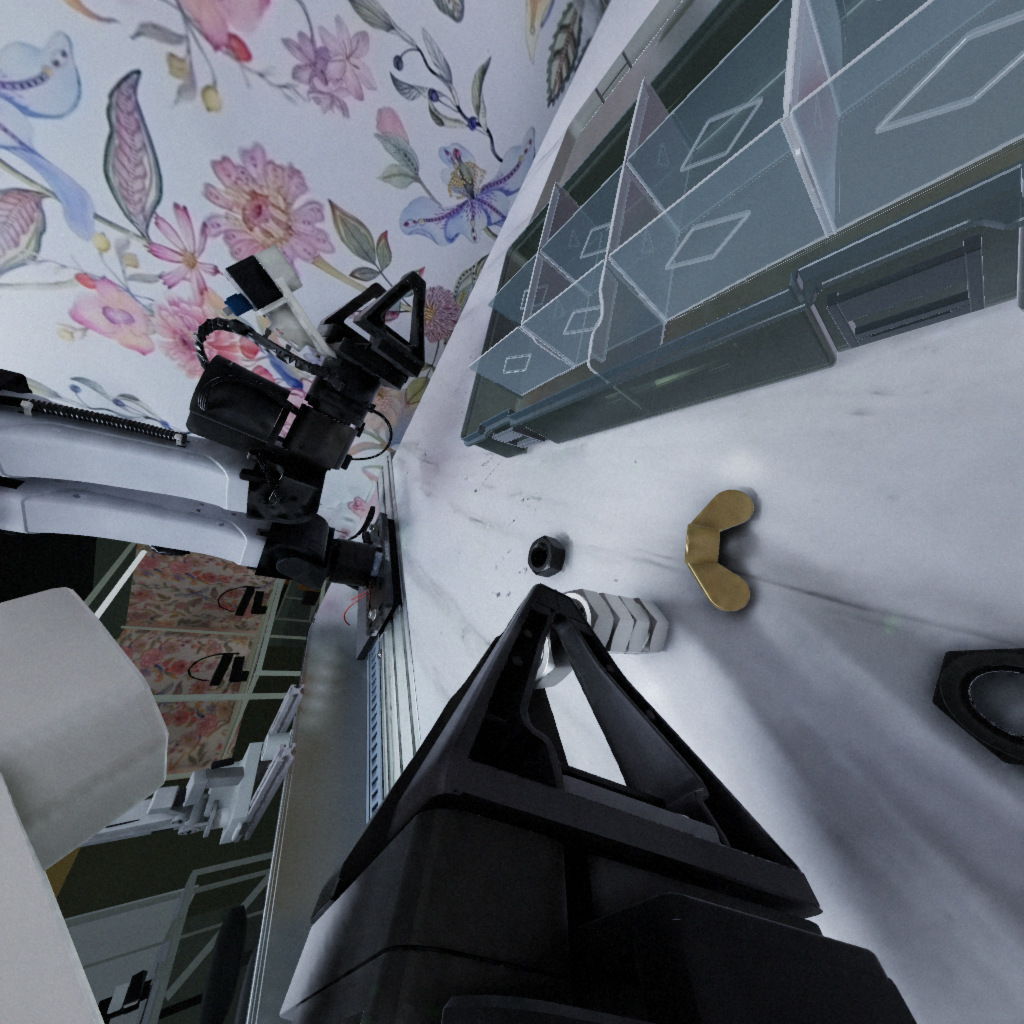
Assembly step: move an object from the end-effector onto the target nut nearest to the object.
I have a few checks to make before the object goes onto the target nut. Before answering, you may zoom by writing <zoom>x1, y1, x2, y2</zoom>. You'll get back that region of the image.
<zoom>470, 560, 670, 760</zoom>
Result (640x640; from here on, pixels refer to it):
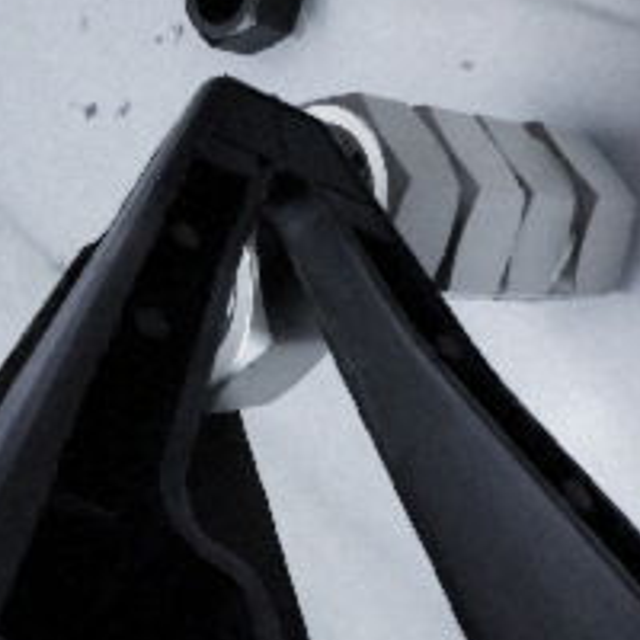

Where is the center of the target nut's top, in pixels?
(318, 190)

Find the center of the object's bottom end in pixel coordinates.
(265, 270)

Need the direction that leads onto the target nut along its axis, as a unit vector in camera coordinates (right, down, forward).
[0.79, 0.27, 0.55]

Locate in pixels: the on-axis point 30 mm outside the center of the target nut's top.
(131, 164)

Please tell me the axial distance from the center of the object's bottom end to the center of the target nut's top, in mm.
15 mm

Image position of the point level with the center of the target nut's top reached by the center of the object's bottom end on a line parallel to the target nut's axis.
(354, 277)

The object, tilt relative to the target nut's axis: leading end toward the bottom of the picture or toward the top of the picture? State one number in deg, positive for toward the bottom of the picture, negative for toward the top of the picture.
-5

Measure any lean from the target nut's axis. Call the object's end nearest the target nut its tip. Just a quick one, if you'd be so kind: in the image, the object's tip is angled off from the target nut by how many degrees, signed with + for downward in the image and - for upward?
-5°

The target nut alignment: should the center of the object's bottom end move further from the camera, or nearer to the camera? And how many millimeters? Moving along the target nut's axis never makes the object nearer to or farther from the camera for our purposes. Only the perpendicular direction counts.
further, 7 mm

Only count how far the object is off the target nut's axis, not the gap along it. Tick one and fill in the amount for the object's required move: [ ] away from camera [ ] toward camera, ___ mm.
Away from camera, 7 mm
